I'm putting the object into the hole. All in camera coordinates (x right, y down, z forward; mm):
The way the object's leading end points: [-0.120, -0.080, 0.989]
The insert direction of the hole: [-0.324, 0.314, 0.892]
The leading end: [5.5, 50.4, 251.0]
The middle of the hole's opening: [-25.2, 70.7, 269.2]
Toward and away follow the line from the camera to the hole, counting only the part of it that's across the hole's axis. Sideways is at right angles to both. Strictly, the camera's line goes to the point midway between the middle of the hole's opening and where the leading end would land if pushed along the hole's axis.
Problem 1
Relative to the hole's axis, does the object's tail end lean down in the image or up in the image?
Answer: Down
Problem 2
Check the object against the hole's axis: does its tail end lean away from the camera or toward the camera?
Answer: Toward
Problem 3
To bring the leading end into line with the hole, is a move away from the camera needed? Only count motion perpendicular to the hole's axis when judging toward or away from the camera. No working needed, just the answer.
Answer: No
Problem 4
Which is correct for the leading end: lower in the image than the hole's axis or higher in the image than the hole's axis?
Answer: Higher
